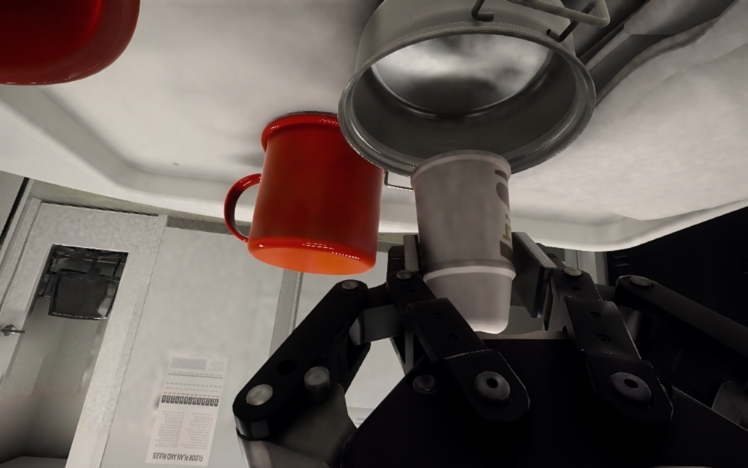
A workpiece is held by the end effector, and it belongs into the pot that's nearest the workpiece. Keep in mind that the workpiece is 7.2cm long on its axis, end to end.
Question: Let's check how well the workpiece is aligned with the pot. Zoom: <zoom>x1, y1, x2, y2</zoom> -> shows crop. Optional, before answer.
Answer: <zoom>288, 0, 748, 460</zoom>
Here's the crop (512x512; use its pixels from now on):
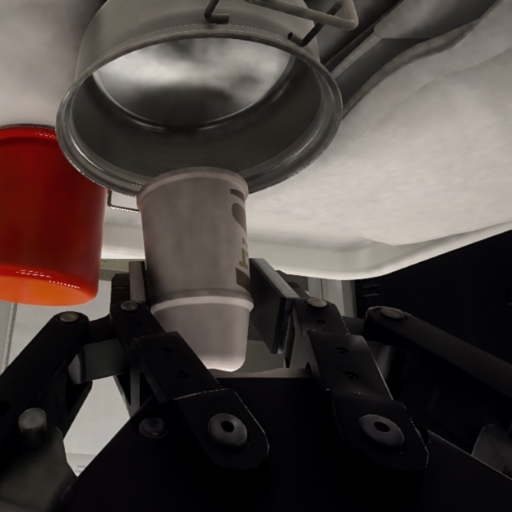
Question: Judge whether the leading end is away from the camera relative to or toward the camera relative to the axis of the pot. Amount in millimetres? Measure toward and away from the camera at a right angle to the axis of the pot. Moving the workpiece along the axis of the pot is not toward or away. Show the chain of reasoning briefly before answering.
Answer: Leading end at (190, 196), pot at (187, 144)
Gap along the axis ≈ 8.4 mm
Pushed straight in, it lands at (190, 178)
Its miss has a component of 33.8 px away from the camera
Scale that way ≈ 1.33 px/mm
Offset = 33.8 / 1.33 = 25.4 mm
Final answer: 25.4 mm away
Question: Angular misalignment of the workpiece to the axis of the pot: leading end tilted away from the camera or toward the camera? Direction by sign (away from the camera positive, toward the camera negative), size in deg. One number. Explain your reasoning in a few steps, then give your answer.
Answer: If it were straight, the workpiece would be seen about 63° from end-on
It's seen about 61° from end-on
Its back end leans 63 - 61 = 2° toward the camera, so its leading end points away from the camera
Final answer: +2
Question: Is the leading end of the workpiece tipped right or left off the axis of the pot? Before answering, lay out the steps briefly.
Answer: Leading end at (190, 196)
50 mm back along its center line: (199, 312)
If it were straight, that would be at (187, 312)
The difference has a component of 11.9 px right
At about 2.68 px/mm, that's 11.9 / 2.68 = 4.4 mm
Its back end leans asin(4.4 / 50) = 5° that way, so its leading end points left
Final answer: Left
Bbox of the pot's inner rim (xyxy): [60, 39, 335, 201]
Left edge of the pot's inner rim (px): (64, 149)
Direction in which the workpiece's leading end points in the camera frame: [0.01, -0.94, 0.34]
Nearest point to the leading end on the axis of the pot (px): (187, 164)
